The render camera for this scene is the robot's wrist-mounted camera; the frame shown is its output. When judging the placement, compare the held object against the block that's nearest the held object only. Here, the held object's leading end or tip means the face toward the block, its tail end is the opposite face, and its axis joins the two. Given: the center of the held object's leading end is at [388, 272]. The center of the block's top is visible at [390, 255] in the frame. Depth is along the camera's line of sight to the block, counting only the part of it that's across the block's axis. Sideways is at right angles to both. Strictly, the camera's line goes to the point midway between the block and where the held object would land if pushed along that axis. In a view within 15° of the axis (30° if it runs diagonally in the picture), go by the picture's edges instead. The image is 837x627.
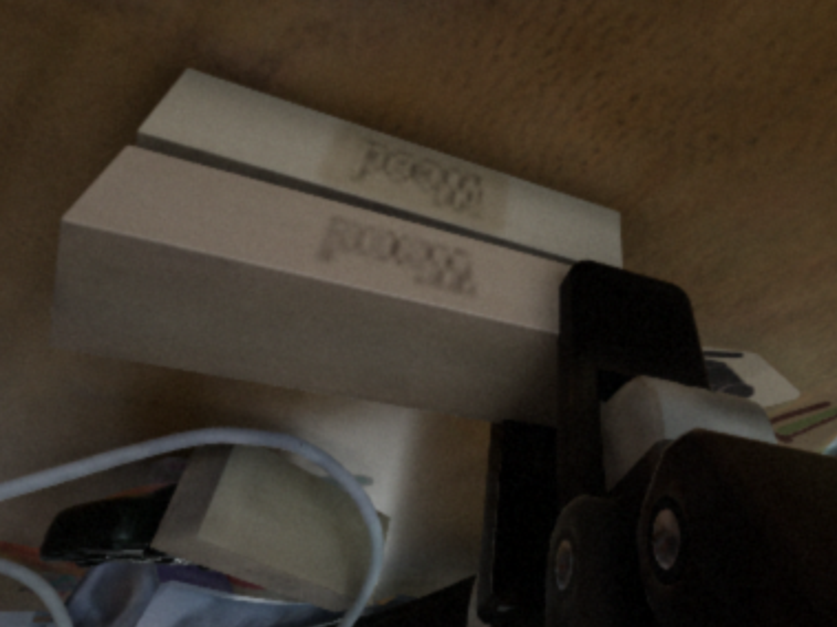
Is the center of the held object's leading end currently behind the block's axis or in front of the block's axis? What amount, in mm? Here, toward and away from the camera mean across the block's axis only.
In front, 0.2 mm

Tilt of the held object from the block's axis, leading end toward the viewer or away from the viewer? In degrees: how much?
Away, 8 deg

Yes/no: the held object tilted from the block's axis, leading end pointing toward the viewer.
No

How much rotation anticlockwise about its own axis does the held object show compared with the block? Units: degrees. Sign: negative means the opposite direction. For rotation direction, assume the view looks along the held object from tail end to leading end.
1

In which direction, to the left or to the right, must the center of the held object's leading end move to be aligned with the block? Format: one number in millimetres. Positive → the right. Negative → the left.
-0.4

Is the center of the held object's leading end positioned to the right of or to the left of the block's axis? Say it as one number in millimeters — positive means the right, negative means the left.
0.4

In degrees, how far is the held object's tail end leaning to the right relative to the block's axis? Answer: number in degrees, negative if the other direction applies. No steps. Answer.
1

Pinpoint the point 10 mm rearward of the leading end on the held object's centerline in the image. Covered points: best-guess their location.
[375, 323]

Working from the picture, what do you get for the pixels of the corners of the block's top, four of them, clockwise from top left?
[132, 127], [626, 273], [564, 342], [122, 236]

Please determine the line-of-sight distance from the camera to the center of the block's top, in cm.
11.5 cm

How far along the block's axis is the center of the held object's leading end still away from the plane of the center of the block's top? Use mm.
3.4 mm

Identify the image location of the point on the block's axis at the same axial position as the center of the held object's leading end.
[385, 273]

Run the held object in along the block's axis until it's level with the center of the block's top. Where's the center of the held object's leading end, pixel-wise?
[393, 255]
